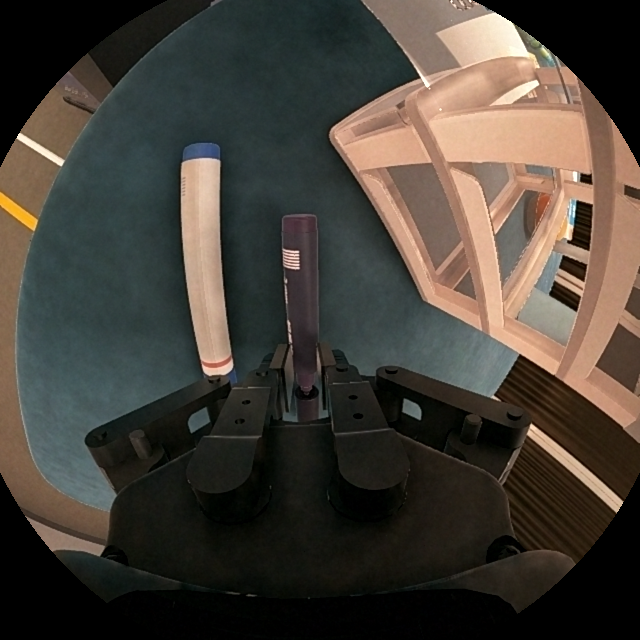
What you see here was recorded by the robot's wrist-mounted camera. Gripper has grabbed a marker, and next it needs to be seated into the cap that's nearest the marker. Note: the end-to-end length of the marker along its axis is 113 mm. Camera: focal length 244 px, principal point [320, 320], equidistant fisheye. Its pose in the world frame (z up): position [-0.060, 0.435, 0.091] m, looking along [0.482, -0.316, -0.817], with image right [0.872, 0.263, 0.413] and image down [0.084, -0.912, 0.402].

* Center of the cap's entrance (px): [306, 391]
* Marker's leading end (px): [306, 394]
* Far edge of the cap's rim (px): [306, 386]
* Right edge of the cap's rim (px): [315, 391]
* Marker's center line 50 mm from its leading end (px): [303, 333]
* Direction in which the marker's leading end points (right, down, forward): [0.00, 0.86, 0.51]
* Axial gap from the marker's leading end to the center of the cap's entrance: 2.8 mm
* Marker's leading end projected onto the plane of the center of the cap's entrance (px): [306, 397]

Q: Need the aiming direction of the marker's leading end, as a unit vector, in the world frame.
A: [0.32, -0.95, -0.07]

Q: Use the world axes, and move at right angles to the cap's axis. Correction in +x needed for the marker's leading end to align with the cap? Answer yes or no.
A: Yes

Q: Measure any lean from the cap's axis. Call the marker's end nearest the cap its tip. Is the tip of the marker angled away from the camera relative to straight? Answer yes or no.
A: yes

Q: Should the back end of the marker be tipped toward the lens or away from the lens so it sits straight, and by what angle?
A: Away from the lens, 4°

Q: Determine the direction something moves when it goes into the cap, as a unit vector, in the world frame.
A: [0.29, -0.96, 0.00]

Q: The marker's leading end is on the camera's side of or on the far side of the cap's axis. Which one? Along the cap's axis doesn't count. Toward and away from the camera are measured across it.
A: Camera's side

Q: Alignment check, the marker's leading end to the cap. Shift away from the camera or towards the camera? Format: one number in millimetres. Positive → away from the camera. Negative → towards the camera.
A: 5.5
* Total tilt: 4°
